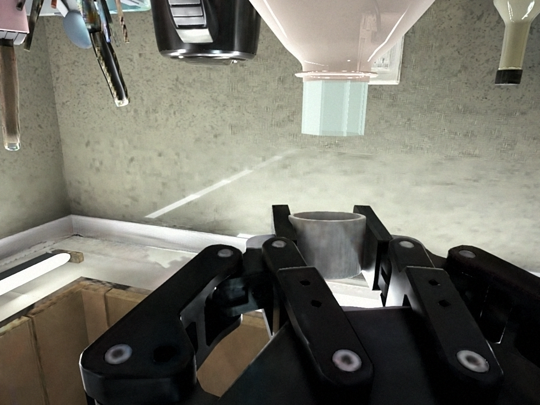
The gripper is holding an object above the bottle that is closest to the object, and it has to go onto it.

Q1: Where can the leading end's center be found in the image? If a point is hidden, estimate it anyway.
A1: [326, 215]

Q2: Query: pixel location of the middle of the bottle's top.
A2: [331, 133]

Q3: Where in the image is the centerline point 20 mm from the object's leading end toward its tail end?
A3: [325, 261]

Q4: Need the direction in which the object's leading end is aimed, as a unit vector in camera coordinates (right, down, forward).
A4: [0.01, -0.99, -0.11]

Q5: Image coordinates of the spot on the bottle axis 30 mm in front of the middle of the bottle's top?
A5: [327, 201]

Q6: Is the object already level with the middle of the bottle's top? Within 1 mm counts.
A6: No

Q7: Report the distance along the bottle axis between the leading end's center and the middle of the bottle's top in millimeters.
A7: 33.1 mm

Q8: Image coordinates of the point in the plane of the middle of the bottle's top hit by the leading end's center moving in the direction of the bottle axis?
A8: [331, 135]

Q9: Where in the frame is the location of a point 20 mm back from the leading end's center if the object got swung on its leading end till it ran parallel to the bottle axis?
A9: [323, 258]

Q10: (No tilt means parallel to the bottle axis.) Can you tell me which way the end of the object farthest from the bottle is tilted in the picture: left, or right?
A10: Right

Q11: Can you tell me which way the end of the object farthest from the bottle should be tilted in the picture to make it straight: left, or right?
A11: Left

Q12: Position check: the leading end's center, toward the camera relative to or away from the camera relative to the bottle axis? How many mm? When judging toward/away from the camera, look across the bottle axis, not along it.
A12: Hard to tell from this view: somewhere between 27.0 mm toward and 7.0 mm toward. A closer look or another angle would help.

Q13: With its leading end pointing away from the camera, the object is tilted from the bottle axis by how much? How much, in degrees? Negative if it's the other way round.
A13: 10

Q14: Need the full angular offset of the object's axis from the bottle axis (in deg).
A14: 10°
